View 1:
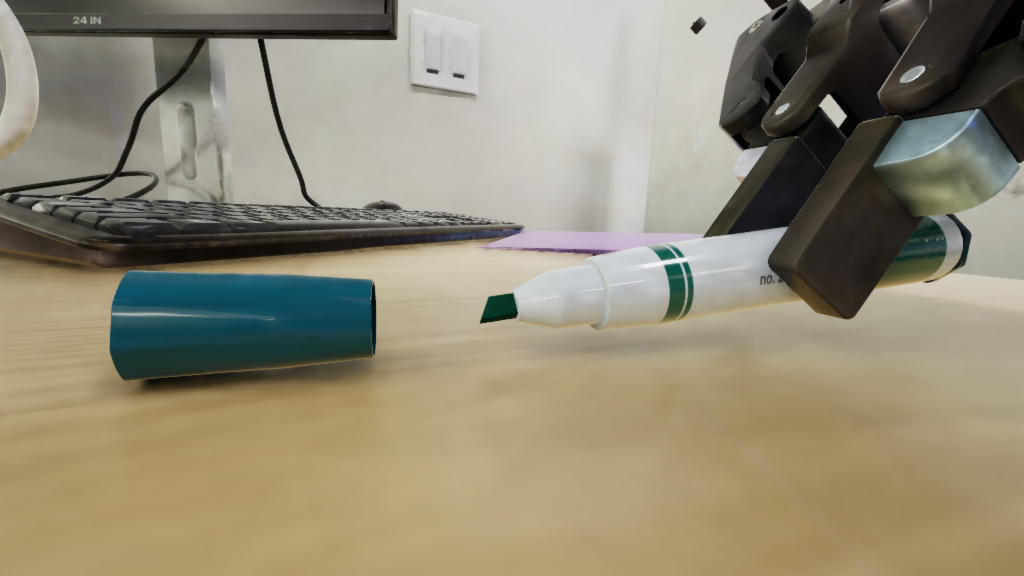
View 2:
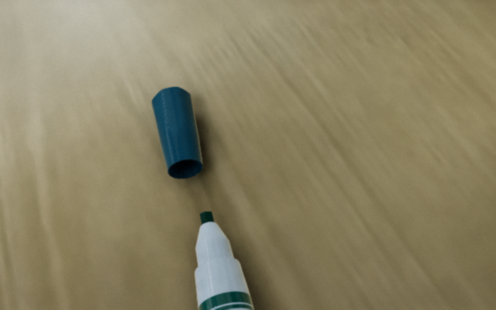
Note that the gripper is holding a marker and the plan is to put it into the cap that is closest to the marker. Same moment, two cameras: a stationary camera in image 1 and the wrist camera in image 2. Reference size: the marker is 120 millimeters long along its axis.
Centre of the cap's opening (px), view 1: [373, 318]
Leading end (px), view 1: [478, 315]
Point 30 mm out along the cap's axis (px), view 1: [535, 314]
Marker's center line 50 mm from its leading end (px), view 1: [697, 282]
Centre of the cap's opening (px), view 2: [185, 169]
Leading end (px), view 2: [204, 211]
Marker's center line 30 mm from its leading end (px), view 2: [219, 285]
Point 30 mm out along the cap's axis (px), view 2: [199, 239]
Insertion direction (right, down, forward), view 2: [-0.23, -0.81, 0.53]
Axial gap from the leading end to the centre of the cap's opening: 19.4 mm
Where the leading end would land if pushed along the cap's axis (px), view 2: [194, 167]
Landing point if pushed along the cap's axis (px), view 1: [375, 318]
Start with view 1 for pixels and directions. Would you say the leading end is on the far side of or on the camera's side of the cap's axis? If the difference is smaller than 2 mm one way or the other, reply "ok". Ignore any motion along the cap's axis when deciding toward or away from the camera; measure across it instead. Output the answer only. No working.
Far side
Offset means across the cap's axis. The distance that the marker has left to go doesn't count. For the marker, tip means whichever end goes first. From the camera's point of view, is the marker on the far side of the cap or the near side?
The far side
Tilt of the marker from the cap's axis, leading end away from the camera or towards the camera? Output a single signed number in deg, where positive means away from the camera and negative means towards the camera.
+1
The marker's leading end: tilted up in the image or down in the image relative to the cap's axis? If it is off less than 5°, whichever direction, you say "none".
Down
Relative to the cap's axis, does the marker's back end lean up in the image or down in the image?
Up
